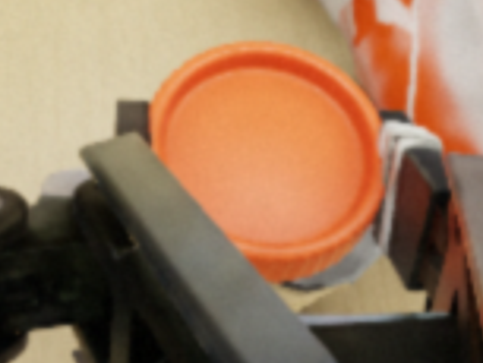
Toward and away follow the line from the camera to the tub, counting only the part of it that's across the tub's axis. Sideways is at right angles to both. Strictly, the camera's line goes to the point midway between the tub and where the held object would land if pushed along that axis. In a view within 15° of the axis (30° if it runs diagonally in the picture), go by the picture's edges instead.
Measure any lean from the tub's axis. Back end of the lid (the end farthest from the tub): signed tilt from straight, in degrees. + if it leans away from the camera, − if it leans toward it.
7°
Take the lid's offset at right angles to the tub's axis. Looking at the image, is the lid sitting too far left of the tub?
Yes
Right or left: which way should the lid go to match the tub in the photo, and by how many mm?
Right, 12 mm
